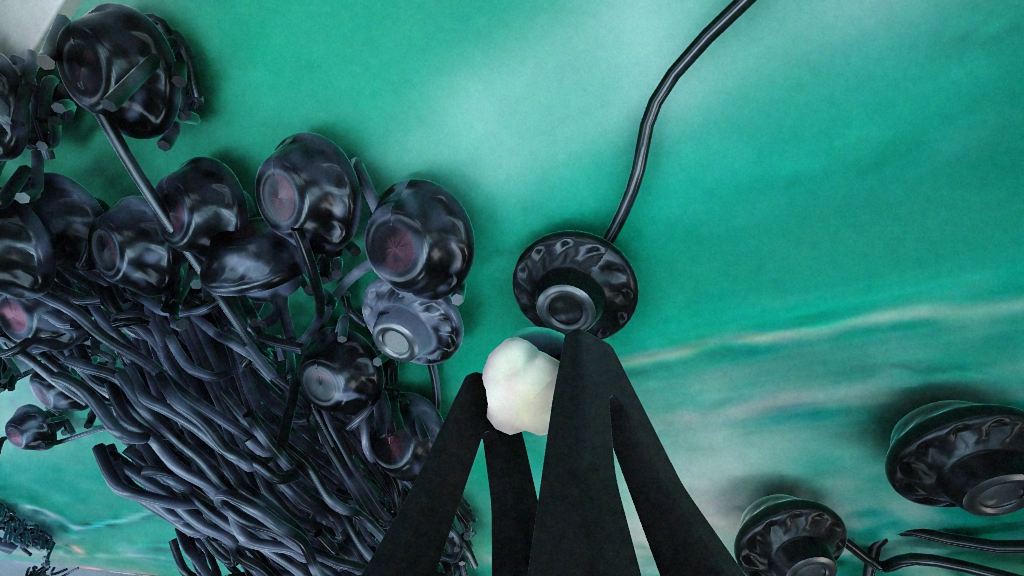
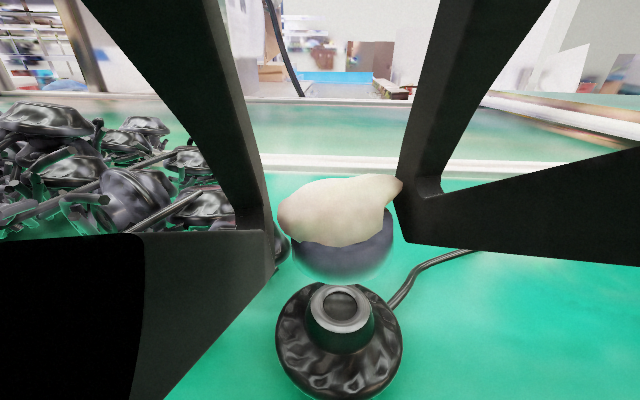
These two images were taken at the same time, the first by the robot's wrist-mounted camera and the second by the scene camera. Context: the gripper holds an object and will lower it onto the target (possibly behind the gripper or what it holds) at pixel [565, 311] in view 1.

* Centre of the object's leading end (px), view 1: (546, 366)
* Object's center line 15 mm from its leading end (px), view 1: (524, 406)
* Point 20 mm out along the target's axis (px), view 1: (549, 353)
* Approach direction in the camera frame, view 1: [0.30, -0.51, 0.81]
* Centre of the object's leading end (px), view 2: (341, 248)
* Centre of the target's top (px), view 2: (340, 303)
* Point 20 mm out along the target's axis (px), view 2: (344, 252)
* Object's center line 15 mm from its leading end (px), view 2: (339, 194)
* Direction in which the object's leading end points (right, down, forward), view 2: [0.07, 0.90, 0.44]
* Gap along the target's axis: 2.3 cm
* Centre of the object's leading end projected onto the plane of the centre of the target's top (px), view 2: (336, 308)
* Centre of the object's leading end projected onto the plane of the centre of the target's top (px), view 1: (564, 317)
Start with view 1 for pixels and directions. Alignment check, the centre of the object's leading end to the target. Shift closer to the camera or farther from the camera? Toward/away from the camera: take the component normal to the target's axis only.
Closer
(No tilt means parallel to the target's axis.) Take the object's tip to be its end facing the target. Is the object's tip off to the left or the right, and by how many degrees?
The right, 6°
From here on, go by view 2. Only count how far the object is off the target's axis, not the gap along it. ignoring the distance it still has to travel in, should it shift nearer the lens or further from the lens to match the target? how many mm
further from the lens, 2 mm
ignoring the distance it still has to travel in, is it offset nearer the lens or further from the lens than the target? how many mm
nearer the lens, 2 mm
